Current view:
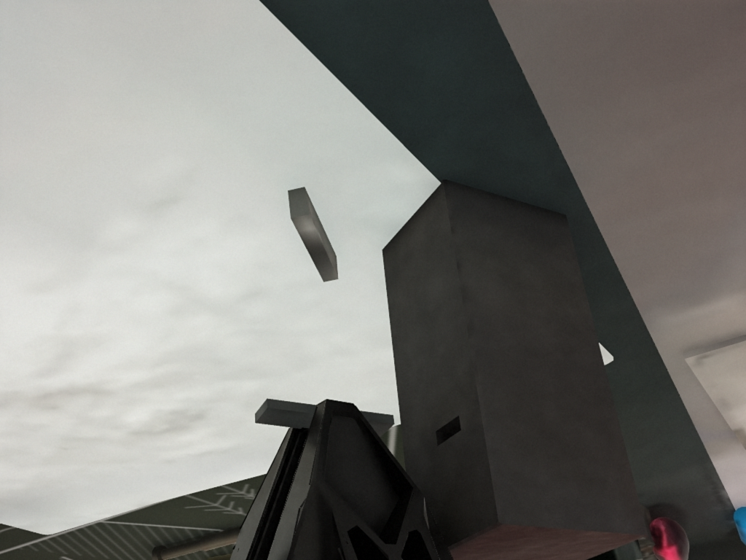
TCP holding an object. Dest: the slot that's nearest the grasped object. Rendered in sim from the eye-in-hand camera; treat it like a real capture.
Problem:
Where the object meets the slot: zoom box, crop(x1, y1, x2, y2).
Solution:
crop(200, 230, 530, 560)
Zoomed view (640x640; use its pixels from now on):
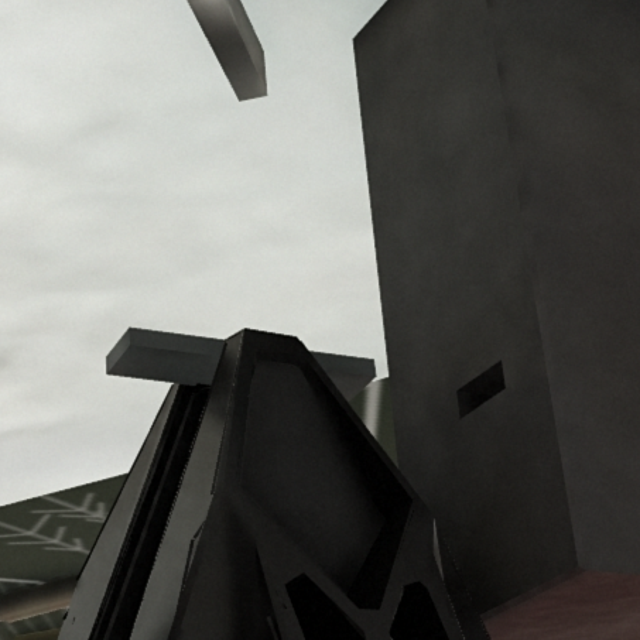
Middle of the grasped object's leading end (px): [361, 382]
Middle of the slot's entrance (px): [480, 389]
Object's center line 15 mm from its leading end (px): [208, 363]
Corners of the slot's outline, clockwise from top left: [456, 390], [501, 359], [505, 388], [460, 419]
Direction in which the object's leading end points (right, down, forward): [0.87, 0.18, 0.46]
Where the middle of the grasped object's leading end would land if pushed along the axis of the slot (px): [416, 389]
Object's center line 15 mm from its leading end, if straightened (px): [207, 361]
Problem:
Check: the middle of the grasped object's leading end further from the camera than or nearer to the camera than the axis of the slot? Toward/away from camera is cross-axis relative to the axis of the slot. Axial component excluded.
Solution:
Further
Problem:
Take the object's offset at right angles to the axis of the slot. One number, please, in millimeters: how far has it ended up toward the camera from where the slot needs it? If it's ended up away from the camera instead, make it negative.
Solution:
-10.5 mm
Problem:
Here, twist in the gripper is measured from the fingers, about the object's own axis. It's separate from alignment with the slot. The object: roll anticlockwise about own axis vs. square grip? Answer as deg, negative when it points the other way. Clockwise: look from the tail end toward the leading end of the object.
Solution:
0.5
